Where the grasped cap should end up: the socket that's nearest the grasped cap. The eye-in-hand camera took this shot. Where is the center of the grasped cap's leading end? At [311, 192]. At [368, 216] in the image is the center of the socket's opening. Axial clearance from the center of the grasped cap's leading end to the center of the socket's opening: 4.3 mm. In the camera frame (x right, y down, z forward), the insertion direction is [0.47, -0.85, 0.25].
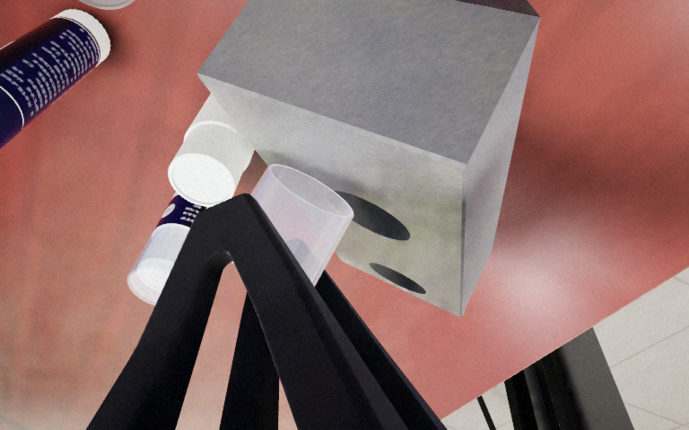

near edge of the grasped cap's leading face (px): [314, 178]
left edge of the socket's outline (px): [327, 193]
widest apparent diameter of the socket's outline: 93 px
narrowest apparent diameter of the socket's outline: 25 px
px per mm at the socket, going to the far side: 1.0
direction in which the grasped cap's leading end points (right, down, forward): [0.47, -0.85, 0.24]
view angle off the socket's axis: 74°
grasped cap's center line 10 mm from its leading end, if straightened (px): [291, 225]
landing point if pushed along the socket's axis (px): [319, 178]
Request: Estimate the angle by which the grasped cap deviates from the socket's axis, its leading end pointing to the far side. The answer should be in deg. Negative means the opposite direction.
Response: 0
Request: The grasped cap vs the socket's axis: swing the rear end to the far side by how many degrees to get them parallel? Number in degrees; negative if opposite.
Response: 0
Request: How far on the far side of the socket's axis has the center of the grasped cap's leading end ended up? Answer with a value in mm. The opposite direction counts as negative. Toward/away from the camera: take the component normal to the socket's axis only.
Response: -9
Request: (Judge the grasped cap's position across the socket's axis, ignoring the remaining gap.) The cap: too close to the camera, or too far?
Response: Too close
